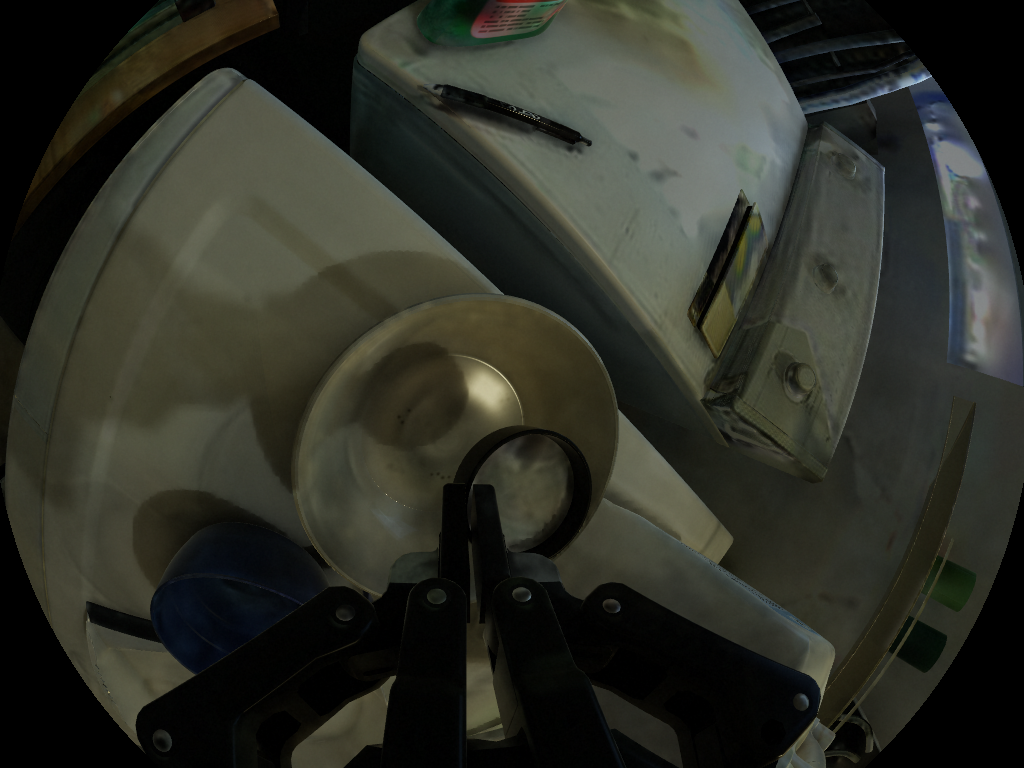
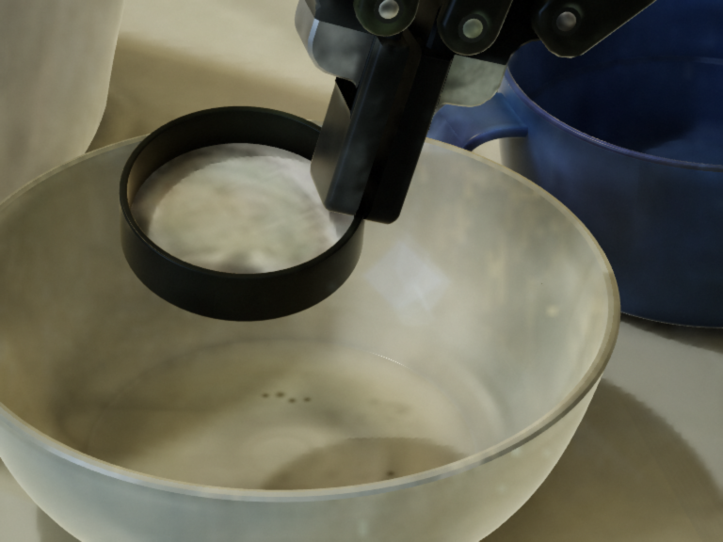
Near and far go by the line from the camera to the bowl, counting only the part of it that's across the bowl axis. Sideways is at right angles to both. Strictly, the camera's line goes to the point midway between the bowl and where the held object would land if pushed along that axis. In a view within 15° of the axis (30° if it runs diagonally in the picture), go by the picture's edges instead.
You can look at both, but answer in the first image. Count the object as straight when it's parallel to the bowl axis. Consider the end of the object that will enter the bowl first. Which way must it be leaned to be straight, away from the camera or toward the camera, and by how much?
Toward the camera, 10°
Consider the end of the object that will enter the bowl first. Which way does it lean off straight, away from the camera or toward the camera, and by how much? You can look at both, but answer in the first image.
Away from the camera, 10°
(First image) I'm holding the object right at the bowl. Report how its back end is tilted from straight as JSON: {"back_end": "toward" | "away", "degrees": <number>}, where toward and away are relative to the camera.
{"back_end": "toward", "degrees": 10}
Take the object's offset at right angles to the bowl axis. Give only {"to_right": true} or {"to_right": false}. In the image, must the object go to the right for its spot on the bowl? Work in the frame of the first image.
{"to_right": false}
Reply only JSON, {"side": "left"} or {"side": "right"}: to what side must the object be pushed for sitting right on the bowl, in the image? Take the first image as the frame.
{"side": "left"}
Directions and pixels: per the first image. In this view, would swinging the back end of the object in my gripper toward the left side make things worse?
No
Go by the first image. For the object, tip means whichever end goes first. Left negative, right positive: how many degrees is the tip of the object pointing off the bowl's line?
-8°
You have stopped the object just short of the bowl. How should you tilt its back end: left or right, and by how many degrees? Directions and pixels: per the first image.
Left, 8°
